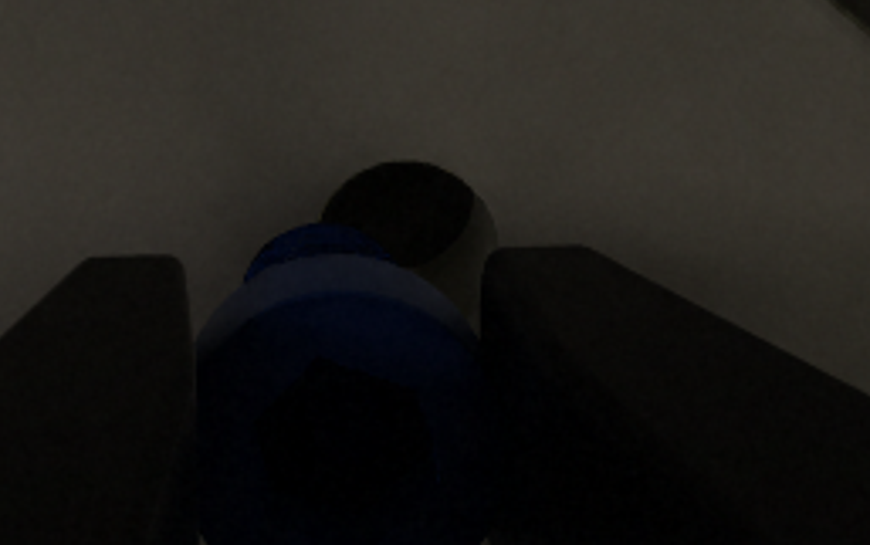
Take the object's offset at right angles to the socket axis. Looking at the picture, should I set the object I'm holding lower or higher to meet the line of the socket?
higher

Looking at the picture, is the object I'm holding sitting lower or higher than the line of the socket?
lower

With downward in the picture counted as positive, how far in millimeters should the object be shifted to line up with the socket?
-2.2 mm

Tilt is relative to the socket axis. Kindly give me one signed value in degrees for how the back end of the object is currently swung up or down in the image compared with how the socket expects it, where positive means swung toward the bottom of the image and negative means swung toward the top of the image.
-3°

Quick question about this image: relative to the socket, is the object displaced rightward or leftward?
It's displaced leftward.

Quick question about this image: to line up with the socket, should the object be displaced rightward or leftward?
It should be displaced rightward.
